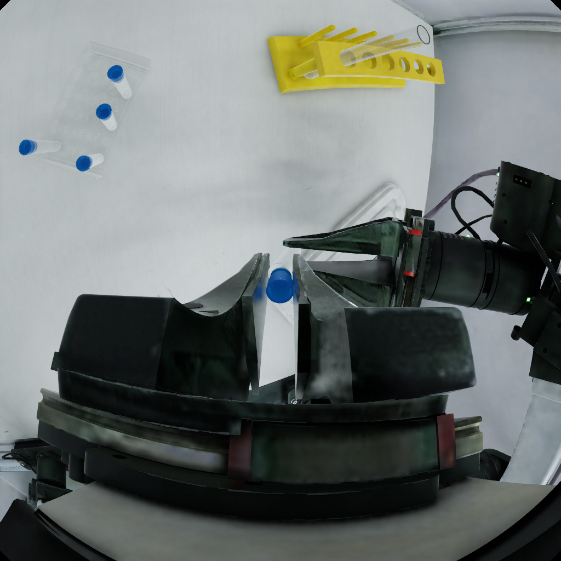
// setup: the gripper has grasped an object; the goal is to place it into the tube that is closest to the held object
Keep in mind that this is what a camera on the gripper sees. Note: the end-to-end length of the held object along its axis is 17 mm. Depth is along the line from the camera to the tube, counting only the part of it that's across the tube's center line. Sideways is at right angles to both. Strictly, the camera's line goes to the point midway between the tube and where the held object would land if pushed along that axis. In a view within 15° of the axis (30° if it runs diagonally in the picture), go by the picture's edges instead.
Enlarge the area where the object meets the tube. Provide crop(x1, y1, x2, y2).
crop(250, 210, 350, 310)
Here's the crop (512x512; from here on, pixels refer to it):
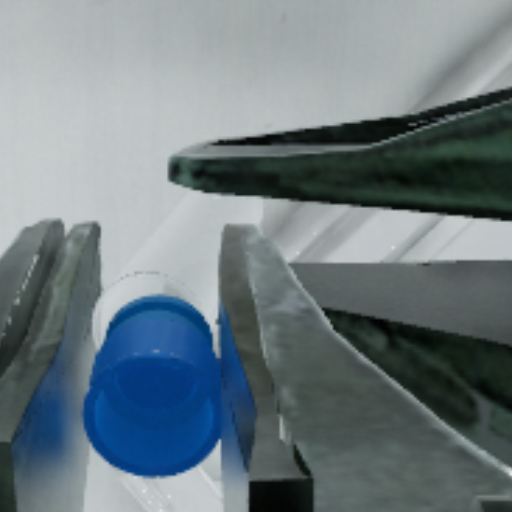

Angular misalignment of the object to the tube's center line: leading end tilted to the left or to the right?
Left

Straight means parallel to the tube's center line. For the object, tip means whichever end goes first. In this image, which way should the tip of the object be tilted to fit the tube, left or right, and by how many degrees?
Right, 11 degrees

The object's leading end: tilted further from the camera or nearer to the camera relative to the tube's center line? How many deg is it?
Nearer, 5 degrees

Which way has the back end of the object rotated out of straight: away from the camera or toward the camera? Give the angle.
Away from the camera, 5°
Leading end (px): (159, 337)
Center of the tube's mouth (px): (148, 328)
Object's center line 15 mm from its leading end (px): (153, 409)
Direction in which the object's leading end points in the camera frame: [0.04, -0.45, 0.89]
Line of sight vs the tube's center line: 18 degrees
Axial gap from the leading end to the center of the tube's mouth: 2.8 mm
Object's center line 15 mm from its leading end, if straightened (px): (133, 382)
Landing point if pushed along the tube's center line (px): (163, 330)
